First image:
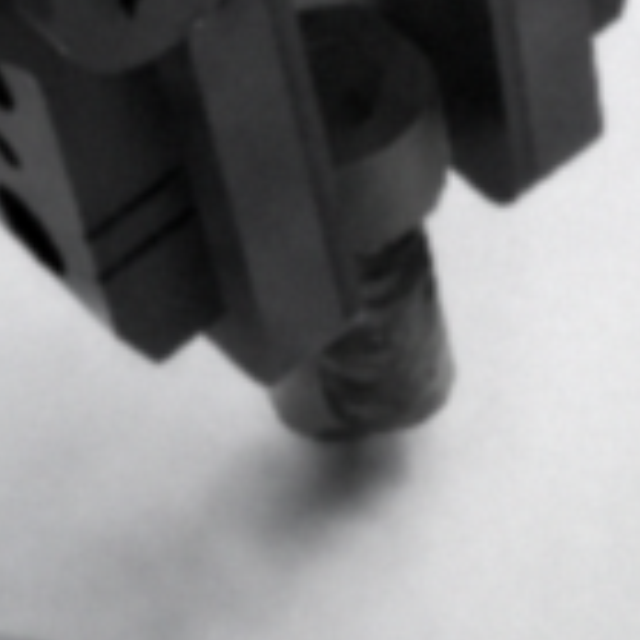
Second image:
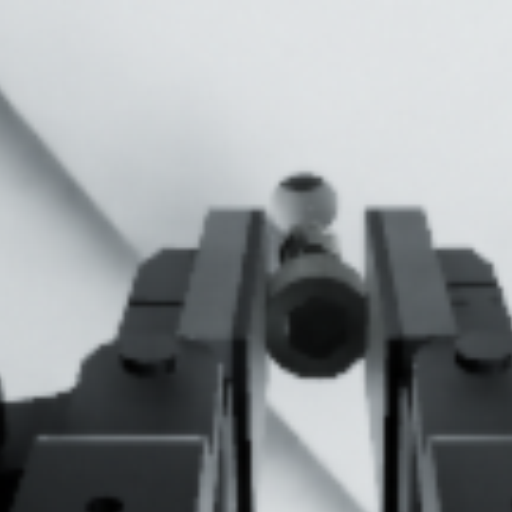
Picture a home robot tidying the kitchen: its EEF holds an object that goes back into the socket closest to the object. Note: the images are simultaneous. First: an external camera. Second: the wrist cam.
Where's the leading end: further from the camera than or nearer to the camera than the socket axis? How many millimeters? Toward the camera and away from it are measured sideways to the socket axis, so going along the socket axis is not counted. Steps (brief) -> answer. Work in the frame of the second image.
The second image: leading end at (309, 250), socket at (303, 205)
The first image: leading end at (390, 384), socket at (336, 376)
Let g be the gap along the axis, d the offset away from the second image's camera, and s the offset to the right in the second image
s ≈ 0.4 mm
In the second image it looks 6.0 mm out along the axis: 0.43 g + 0.9 d = 6.0
In the first image it looks -0.7 mm out along the axis: 0.51 g - 0.67 d + 0.54 s = -0.7
Solving: g = 4.3 mm, d = 4.6 mm
So: 4.6 mm further
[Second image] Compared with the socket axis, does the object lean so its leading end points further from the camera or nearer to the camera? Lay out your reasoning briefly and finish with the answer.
If it were straight, the object would be seen about 28° from end-on
It's seen about 18° from end-on
Its back end leans 28 - 18 = 10° nearer to the camera, so its leading end points further from the camera
So: further
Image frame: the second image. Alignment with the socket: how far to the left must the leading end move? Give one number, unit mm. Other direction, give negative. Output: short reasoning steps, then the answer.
Leading end at (309, 250), socket at (303, 205)
Gap along the axis ≈ 4.2 mm
Pushed straight in, it lands at (308, 236)
Its miss has a component of 3.2 px to the right
Scale that way ≈ 7.46 px/mm
Offset = 3.2 / 7.46 = 0.4 mm
So: 0.4
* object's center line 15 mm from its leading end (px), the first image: (355, 230)
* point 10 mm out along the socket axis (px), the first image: (329, 292)
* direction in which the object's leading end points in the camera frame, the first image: [0.13, 0.65, 0.75]
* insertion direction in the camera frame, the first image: [0.02, 0.56, 0.83]
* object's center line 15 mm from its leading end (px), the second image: (313, 289)
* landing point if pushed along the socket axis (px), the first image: (392, 418)
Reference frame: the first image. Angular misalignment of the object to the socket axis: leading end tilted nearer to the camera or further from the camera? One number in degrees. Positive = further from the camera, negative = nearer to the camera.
-8
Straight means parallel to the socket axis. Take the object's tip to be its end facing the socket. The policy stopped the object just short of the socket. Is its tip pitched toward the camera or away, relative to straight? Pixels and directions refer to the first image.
Its tip is pitched toward the camera.
